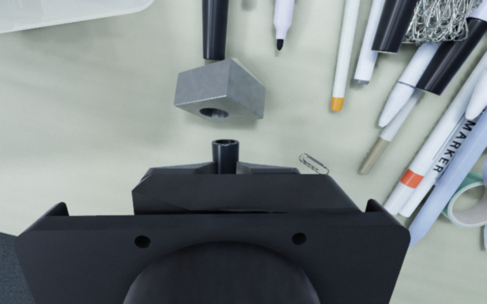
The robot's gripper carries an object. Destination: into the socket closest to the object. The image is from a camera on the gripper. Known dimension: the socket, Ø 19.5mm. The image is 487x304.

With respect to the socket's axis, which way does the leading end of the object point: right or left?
left

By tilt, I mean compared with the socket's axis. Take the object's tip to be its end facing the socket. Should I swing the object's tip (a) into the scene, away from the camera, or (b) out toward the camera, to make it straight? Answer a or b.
a

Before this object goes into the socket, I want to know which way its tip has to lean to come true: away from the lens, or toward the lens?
Away from the lens

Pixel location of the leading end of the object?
[225, 141]

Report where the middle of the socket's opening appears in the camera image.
[214, 113]

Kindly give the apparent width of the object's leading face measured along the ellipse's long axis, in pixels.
28

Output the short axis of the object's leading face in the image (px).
6

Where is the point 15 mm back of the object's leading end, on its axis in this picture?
[225, 163]

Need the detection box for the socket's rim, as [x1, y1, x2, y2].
[199, 108, 228, 117]

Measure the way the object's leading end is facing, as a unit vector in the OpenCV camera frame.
[0.00, -0.97, -0.25]

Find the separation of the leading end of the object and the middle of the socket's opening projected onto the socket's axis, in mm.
17

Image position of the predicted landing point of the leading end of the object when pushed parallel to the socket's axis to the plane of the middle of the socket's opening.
[228, 116]
